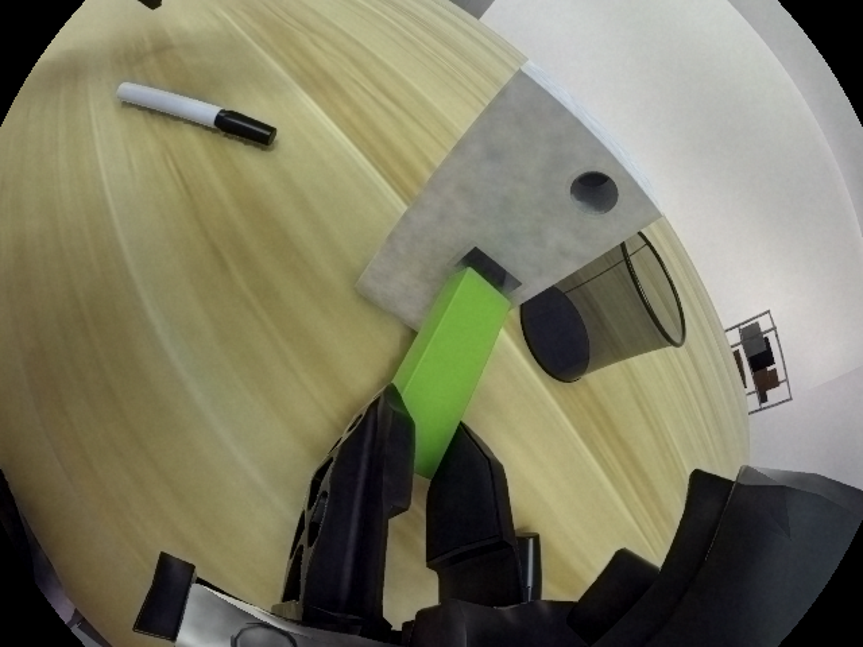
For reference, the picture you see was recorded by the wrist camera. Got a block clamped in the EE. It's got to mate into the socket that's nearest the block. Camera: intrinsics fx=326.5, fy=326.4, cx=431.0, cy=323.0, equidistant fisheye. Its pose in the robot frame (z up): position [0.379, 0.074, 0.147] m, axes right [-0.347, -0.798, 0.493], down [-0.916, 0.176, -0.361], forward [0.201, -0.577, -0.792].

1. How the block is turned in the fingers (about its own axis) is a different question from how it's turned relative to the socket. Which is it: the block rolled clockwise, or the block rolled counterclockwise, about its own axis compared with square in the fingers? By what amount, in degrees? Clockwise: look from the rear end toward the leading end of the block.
clockwise, 2°
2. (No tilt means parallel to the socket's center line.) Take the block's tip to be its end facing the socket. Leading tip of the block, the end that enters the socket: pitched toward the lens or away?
Toward the lens
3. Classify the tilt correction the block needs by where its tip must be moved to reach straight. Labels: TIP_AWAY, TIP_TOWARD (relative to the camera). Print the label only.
TIP_AWAY
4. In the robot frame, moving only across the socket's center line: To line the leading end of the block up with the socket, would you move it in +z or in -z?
+z
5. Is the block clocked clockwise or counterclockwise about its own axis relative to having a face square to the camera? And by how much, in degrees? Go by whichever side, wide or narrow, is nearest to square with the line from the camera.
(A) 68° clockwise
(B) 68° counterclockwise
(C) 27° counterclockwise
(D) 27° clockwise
D
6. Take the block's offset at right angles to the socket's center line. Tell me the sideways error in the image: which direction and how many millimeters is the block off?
Left, 1 mm
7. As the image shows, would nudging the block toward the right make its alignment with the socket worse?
No
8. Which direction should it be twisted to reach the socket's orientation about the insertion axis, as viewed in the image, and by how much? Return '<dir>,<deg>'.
counterclockwise,6
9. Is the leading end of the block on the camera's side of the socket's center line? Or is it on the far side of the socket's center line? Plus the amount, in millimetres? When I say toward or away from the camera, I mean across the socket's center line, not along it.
far side, 5 mm
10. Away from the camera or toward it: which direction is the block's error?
Away from the camera.
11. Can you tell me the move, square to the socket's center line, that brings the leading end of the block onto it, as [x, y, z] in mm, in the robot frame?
[0.9, 0.8, 4.6]
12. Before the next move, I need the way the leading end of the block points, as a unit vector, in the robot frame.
[0.67, -0.72, 0.19]
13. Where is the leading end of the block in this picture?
(480, 289)
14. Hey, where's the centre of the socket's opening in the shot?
(487, 274)
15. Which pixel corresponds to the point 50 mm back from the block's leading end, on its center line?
(425, 402)
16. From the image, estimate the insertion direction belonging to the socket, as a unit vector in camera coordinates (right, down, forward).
[0.34, -0.76, 0.56]
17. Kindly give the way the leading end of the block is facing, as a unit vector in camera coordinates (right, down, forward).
[0.43, -0.81, 0.40]
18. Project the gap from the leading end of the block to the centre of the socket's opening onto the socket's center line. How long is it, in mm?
4 mm
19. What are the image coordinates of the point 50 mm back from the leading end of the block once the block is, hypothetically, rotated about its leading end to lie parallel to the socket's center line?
(439, 400)
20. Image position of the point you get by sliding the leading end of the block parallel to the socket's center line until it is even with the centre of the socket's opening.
(483, 281)
